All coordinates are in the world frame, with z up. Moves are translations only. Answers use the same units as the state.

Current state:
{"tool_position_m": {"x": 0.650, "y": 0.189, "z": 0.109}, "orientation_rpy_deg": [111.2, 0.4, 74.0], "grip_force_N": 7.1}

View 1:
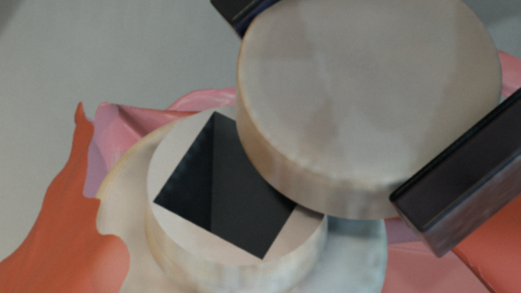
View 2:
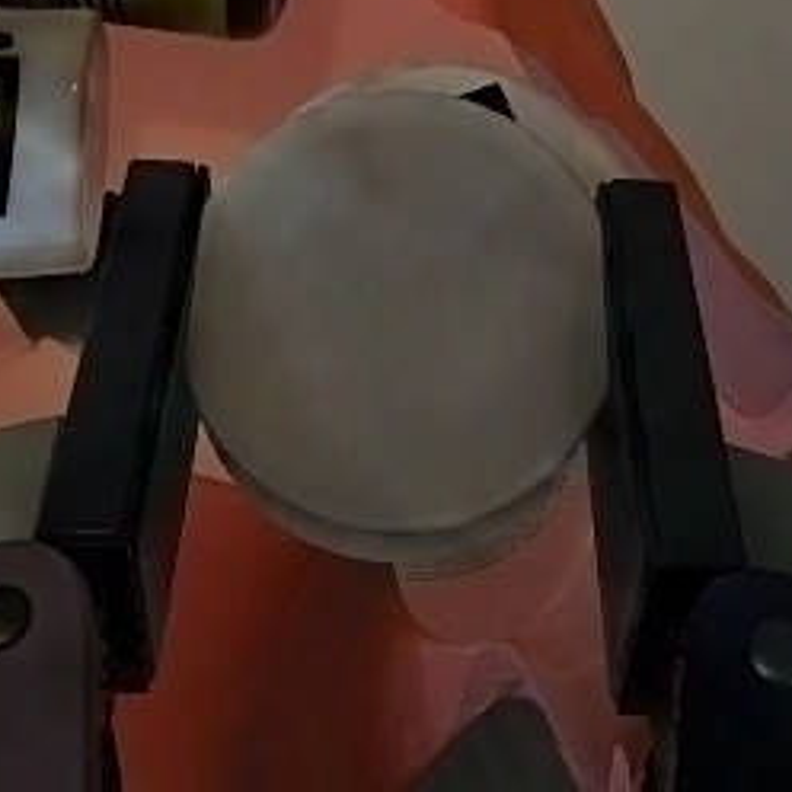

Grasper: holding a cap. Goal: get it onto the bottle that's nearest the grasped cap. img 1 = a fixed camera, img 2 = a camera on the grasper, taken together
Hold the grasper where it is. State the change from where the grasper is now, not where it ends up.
{"x": 0.000, "y": 0.000, "z": 0.000}
